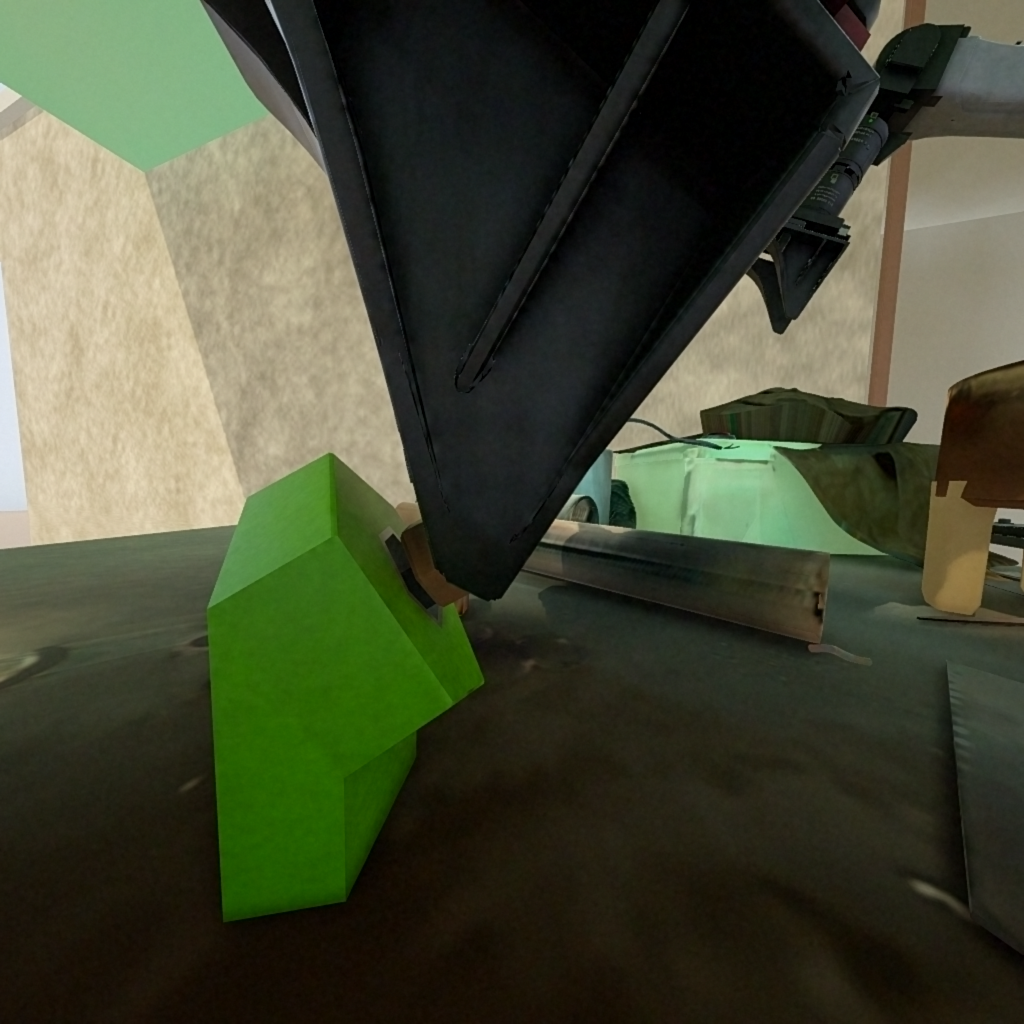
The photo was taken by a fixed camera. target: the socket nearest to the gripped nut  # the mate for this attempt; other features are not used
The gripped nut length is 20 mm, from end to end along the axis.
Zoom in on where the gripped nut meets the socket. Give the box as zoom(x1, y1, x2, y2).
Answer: zoom(320, 500, 510, 690)
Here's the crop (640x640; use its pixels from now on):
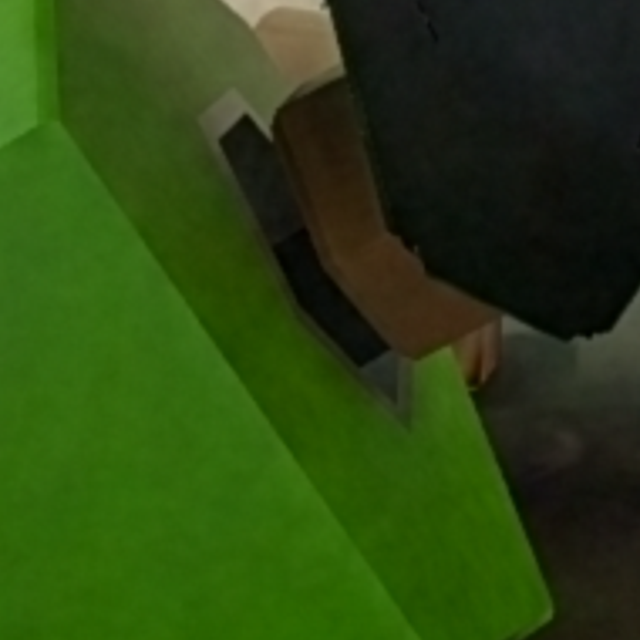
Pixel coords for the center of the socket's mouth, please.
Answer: (317, 251)
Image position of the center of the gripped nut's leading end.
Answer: (342, 222)
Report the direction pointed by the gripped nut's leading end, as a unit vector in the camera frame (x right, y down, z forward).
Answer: [-0.89, 0.45, -0.06]
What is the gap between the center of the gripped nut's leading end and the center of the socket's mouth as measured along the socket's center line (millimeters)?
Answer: 2.5 mm
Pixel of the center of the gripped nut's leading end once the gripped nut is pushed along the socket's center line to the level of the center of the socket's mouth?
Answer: (305, 245)
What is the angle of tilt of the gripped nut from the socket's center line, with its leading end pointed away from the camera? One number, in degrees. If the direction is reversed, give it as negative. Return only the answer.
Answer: 3
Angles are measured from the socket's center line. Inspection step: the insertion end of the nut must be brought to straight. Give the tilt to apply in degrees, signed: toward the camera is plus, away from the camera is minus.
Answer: 3°
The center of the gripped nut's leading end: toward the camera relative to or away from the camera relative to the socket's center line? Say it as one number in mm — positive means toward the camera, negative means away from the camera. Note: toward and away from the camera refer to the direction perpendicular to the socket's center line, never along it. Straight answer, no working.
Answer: 1.8
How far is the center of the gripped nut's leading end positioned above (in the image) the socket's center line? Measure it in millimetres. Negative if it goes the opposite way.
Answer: 0.7
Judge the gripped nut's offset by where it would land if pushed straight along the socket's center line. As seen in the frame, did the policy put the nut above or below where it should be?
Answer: Above
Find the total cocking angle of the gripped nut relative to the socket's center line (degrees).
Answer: 5°
